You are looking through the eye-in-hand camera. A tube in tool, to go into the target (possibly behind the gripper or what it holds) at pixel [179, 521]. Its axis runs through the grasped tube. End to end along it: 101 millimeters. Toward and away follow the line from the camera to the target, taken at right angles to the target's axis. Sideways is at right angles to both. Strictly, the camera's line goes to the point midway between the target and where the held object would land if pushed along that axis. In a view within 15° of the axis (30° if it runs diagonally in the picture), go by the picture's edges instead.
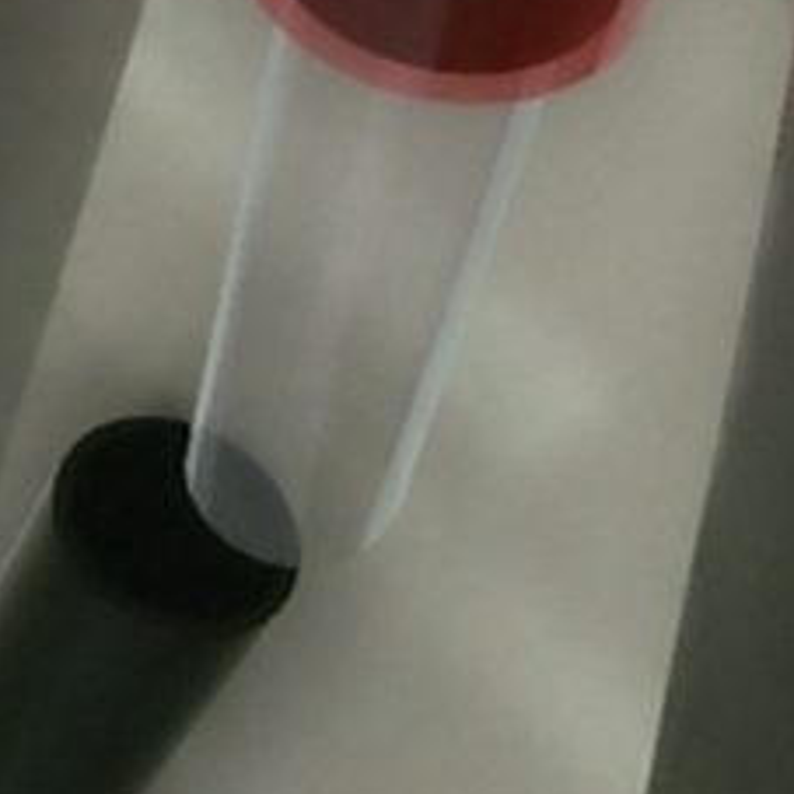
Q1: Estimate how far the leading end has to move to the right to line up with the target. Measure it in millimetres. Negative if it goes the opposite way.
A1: -3.3

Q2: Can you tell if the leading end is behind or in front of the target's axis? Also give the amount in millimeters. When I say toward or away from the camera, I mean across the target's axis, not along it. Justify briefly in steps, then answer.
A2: Leading end at (294, 473), target at (179, 521)
Gap along the axis ≈ 8.9 mm
Pushed straight in, it lands at (224, 574)
Its miss has a component of 18.8 px toward the viewer
Scale that way ≈ 15.31 px/mm
Offset = 18.8 / 15.31 = 1.2 mm
Answer: 1.2 mm in front

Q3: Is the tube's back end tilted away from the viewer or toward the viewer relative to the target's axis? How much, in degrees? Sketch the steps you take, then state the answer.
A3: If it were straight, the tube would be seen about 43° from end-on
It's seen about 32° from end-on
Its back end leans 43 - 32 = 11° toward the viewer, so its leading end points away from the viewer
Answer: 11° toward
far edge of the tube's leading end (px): (340, 394)
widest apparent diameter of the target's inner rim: 231 px
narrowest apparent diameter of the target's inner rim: 174 px
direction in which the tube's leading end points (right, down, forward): [-0.07, 0.53, 0.84]
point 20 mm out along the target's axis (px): (341, 270)
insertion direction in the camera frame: [-0.32, 0.58, 0.75]
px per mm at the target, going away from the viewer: 15.2
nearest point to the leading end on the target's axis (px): (245, 418)
